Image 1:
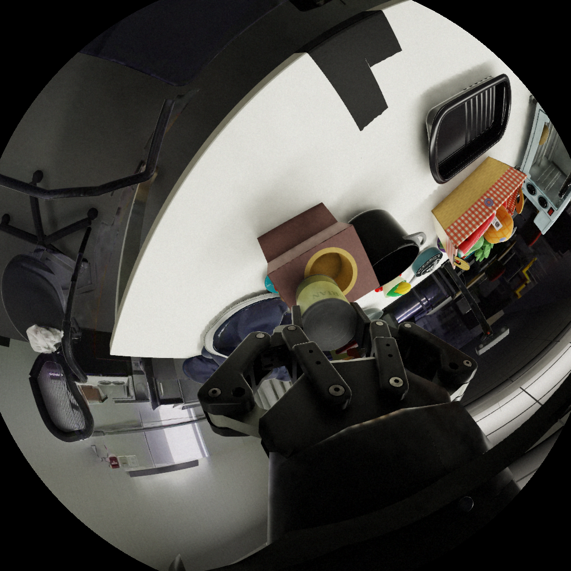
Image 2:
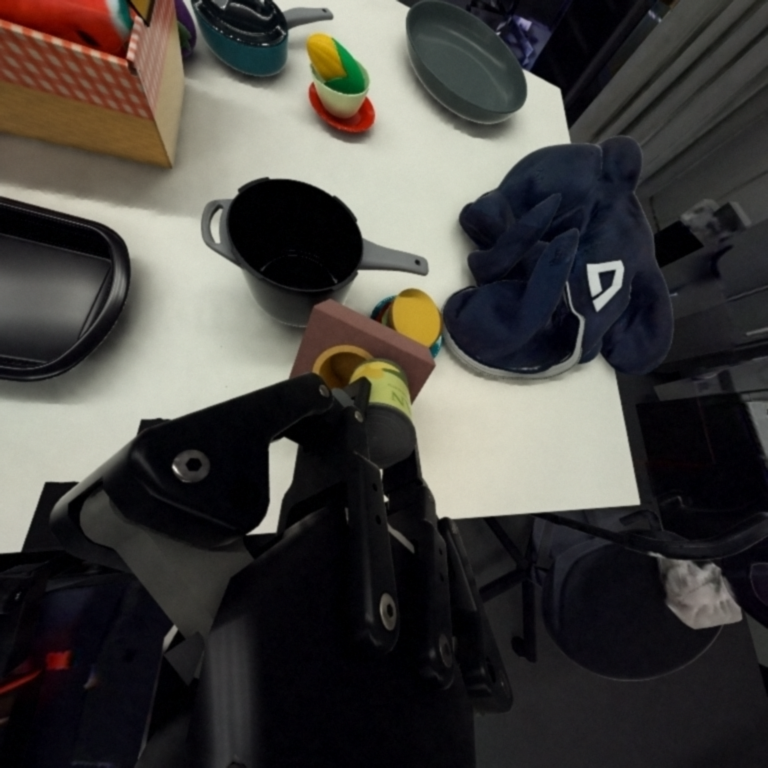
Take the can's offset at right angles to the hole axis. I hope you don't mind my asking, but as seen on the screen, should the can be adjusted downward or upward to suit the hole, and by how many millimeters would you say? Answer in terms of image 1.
Upward, 19 mm

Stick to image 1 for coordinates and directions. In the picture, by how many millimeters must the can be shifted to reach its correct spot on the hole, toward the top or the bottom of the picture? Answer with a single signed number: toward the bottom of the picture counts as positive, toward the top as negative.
-19 mm

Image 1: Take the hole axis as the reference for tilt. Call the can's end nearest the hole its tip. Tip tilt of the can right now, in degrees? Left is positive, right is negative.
-3°

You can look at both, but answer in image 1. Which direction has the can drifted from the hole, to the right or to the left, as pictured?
It has drifted to the left.
